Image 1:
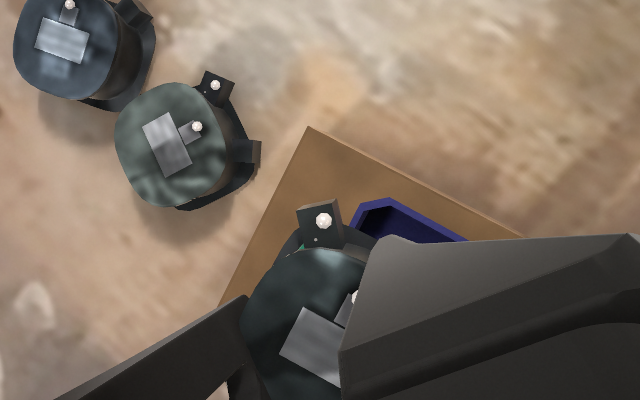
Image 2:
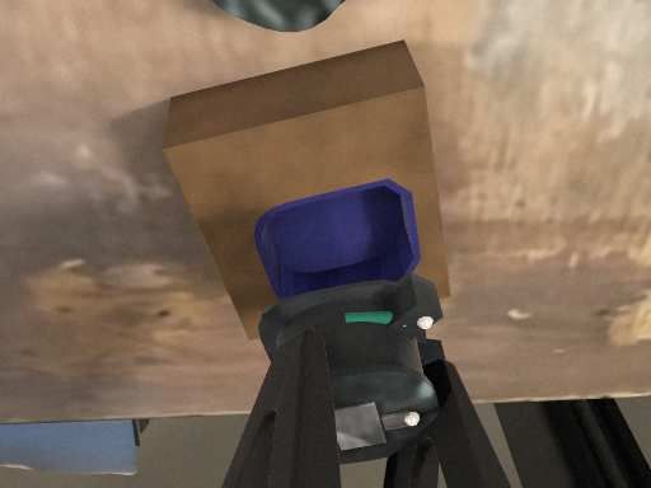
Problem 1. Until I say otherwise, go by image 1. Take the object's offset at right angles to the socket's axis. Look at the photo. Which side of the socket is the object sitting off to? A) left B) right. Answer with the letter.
A
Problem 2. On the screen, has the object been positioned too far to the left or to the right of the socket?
It has been positioned too far to the left.
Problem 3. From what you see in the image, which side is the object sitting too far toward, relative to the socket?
The left
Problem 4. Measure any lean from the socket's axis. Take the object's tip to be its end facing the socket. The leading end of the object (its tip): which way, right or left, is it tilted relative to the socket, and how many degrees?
Left, 4°
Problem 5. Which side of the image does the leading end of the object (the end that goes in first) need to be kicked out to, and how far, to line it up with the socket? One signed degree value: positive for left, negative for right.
-4°
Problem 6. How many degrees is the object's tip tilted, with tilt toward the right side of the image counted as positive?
-4°
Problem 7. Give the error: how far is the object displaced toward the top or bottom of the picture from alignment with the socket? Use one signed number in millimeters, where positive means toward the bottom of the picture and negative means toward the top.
-4.0 mm
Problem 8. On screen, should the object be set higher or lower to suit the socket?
lower
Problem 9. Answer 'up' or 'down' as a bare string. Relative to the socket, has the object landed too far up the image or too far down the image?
up
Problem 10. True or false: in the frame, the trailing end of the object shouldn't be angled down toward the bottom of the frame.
True
